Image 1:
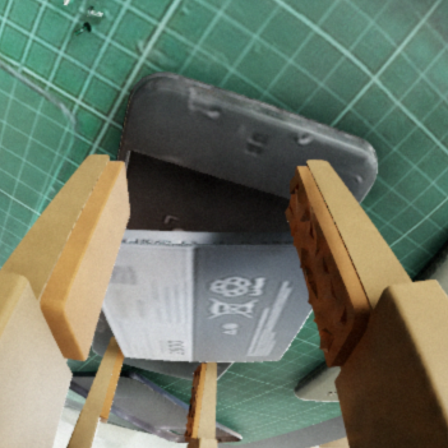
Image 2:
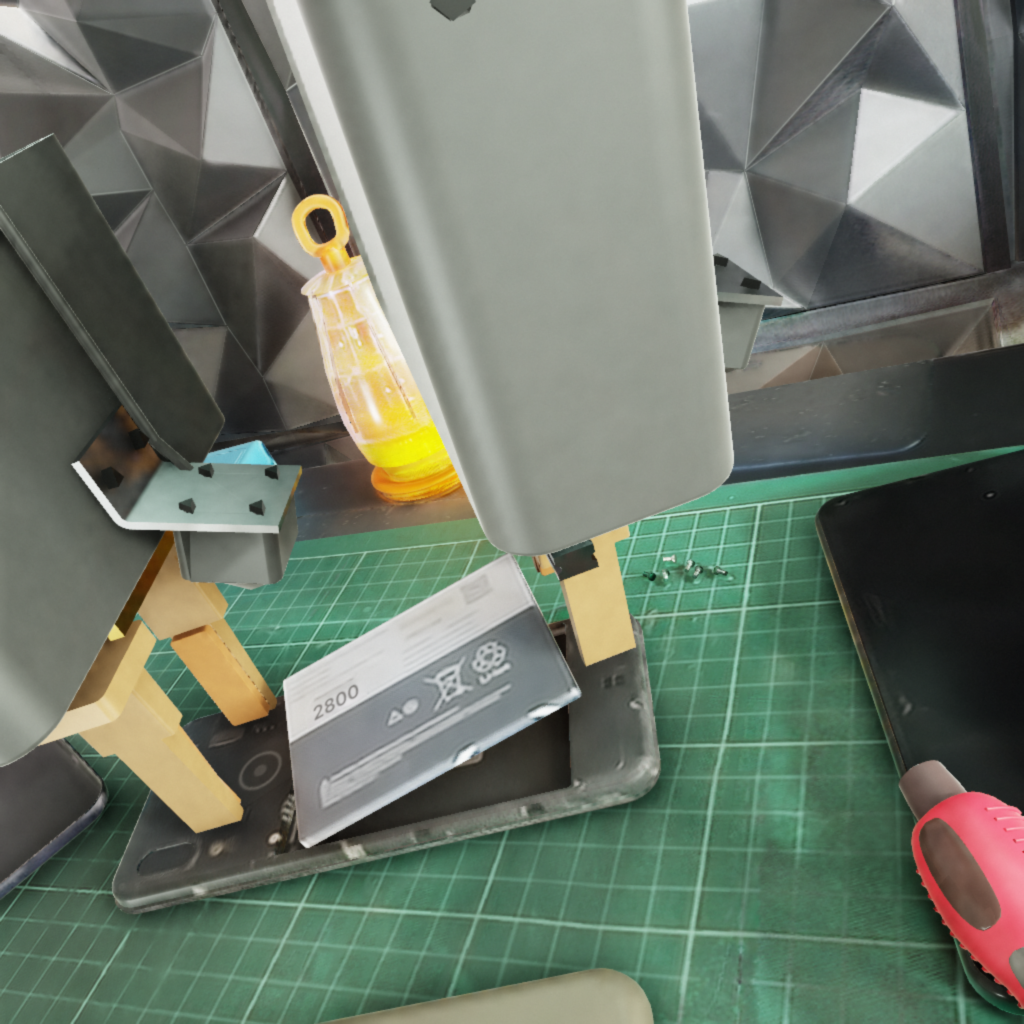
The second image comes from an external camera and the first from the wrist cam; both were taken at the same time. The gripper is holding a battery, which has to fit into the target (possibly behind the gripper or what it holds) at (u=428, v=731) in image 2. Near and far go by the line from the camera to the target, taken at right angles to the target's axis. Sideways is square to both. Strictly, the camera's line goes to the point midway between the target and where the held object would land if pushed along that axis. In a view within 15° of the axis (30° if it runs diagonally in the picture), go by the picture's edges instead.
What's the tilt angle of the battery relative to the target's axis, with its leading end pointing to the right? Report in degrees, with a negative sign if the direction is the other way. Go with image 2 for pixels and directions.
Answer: 8

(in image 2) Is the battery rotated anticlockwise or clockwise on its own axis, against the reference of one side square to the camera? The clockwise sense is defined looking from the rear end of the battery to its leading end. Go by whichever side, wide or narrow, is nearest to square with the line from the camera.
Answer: clockwise

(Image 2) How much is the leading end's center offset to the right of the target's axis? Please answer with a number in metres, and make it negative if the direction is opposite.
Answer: 0.0035

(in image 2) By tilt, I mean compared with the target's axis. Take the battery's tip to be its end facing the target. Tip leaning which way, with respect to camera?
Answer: Away from the camera.

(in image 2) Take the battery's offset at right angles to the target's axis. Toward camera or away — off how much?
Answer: 4.2 mm toward the camera.

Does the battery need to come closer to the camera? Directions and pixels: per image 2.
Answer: No.

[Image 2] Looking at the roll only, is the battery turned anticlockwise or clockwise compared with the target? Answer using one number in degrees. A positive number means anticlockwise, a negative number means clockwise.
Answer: 14
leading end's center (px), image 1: (206,310)
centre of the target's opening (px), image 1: (200,276)
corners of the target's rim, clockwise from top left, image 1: (127,148), (346,215), (244,347), (99,310)
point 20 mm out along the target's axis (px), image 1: (192,328)
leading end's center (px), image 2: (421,691)
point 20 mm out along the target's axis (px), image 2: (399,679)
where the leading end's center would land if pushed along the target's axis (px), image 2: (444,733)
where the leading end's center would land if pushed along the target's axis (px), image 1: (211,269)
